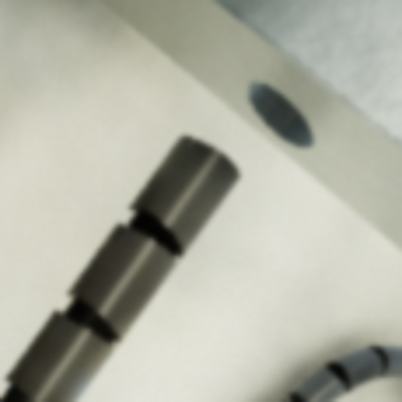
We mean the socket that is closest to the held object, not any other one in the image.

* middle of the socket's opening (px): (279, 116)
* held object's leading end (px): (213, 153)
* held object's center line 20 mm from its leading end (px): (132, 264)
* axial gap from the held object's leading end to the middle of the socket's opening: 7.3 mm
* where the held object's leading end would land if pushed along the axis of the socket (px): (249, 112)
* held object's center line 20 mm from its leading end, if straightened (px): (118, 258)

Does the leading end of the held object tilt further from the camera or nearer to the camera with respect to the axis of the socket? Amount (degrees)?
further, 9 degrees

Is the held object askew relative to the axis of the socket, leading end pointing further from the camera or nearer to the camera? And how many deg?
further, 9 degrees

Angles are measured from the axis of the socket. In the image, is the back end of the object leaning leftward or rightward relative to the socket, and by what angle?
Rightward, 6°

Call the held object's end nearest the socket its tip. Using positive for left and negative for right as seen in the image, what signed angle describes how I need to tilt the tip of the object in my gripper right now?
-6°

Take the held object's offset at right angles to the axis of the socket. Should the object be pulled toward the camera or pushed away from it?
pulled

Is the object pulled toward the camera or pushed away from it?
pushed

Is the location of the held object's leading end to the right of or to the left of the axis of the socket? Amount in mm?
left, 3.4 mm

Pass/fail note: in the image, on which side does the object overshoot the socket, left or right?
Left
